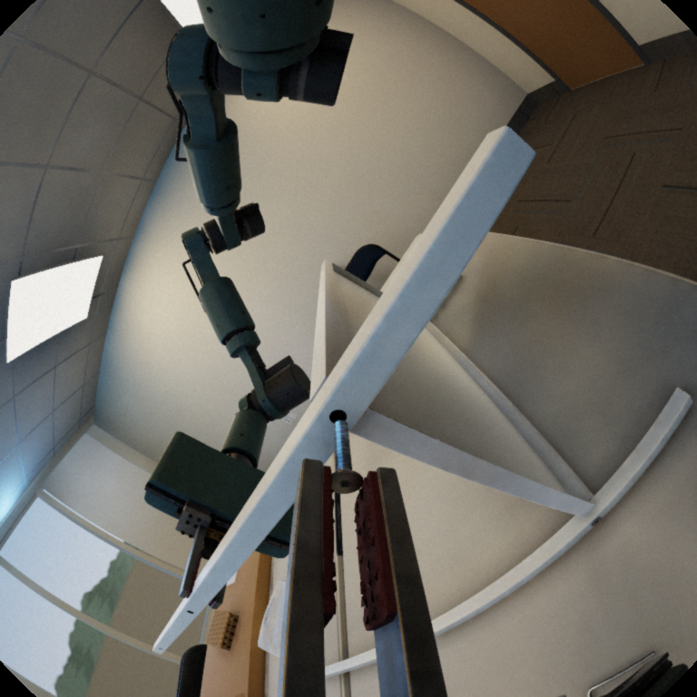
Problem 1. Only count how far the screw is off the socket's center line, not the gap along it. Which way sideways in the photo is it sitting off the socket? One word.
right
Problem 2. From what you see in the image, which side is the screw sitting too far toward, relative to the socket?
The right
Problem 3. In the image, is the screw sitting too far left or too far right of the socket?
Right
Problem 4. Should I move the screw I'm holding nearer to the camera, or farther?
I should move it farther.
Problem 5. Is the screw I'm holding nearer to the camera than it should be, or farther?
It's nearer than it should be.
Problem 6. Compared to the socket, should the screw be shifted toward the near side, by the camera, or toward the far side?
Toward the far side, 3 mm.
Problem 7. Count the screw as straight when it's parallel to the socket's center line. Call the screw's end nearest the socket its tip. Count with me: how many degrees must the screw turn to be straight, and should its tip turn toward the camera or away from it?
6 degrees, away from the camera.
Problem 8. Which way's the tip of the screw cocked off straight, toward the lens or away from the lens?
Toward
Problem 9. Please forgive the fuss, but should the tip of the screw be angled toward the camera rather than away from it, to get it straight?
No
